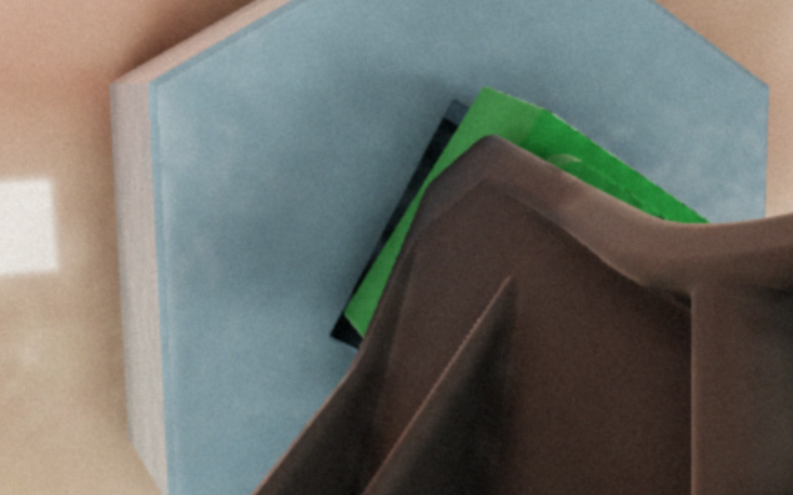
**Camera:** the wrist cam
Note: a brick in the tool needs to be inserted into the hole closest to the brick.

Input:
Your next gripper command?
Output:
Swing the brick's tail end 9 degrees up in the image, pivoting on its leading end. Move the brick 2 mm down in the image. Then slide it straight in.

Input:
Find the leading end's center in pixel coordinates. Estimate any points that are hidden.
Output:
[516, 262]

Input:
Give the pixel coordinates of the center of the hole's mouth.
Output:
[498, 277]

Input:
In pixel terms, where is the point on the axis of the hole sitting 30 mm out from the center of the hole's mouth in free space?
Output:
[618, 316]

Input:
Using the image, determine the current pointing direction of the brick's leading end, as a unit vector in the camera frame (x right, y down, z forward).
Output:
[-0.37, -0.28, 0.88]

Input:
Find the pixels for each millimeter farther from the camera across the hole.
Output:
7.1

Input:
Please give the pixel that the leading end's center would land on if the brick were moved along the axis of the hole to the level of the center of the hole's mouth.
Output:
[505, 258]
